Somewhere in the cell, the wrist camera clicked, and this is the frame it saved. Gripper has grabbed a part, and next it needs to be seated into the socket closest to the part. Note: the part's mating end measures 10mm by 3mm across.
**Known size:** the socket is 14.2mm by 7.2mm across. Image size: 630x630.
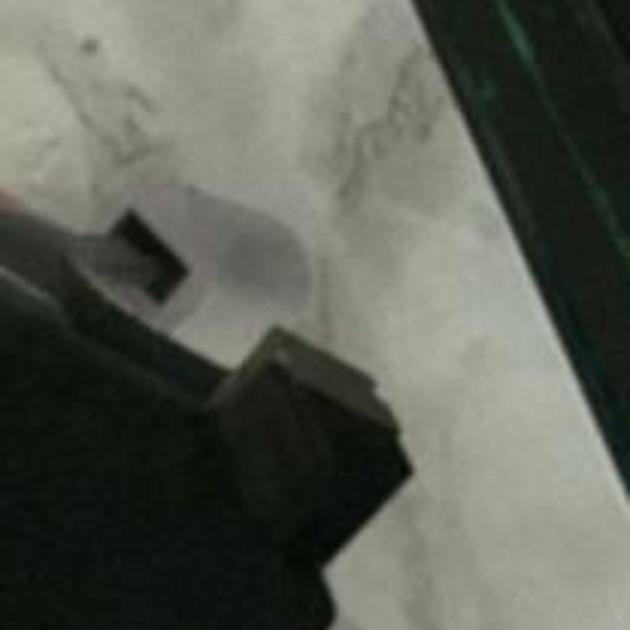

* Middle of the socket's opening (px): [144, 256]
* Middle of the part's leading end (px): [138, 259]
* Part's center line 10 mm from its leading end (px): [106, 259]
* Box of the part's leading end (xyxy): [116, 236, 160, 282]
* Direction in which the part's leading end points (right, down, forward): [0.59, 0.03, 0.81]
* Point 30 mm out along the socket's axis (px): [42, 229]
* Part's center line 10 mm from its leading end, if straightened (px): [106, 251]
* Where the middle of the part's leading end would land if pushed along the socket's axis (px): [142, 260]
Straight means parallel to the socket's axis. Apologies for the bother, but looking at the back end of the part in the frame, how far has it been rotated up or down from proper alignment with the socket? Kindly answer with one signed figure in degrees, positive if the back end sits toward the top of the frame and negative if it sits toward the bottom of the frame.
-8°
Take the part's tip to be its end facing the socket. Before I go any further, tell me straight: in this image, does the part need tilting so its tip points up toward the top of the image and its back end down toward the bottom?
No
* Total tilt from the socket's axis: 8°
